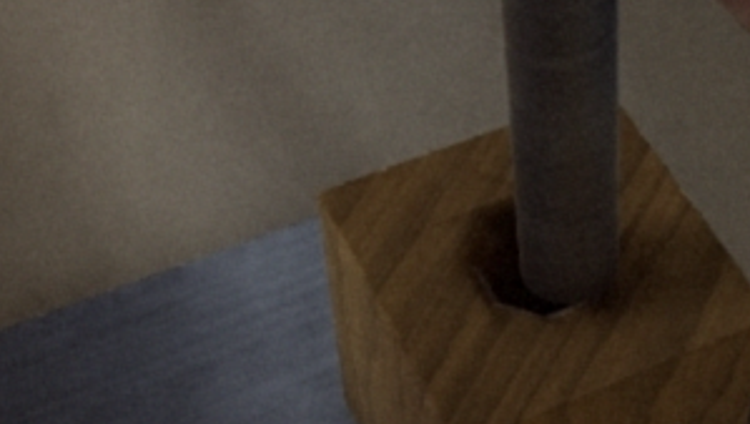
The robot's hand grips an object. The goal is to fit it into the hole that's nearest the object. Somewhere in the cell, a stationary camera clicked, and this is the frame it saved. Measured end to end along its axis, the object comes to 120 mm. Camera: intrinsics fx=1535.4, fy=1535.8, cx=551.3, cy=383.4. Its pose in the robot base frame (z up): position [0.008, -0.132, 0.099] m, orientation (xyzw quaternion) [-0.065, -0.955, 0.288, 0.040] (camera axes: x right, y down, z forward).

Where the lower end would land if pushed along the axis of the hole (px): [569, 280]
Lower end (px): [570, 272]

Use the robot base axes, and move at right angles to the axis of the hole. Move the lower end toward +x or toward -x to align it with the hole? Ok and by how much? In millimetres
2 mm +x
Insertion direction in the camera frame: [-0.04, 0.55, 0.83]
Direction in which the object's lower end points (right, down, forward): [0.04, 0.64, 0.77]

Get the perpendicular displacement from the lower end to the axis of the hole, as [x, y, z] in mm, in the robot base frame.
[2.0, -3.3, 0.0]
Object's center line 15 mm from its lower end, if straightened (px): [579, 154]

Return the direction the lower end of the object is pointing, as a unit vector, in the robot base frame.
[-0.06, 0.12, -0.99]

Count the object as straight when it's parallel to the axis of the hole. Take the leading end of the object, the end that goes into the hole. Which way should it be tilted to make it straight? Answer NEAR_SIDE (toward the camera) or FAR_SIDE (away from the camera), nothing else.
FAR_SIDE

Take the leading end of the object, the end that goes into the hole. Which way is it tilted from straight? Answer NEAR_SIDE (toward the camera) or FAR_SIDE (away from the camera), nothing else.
NEAR_SIDE
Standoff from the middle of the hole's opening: 1 mm
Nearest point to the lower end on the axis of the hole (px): [541, 245]
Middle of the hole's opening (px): [541, 252]

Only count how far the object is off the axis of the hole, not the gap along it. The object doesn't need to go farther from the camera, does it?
Yes, it does.

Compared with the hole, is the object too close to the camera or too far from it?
Too close
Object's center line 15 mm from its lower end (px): [564, 139]
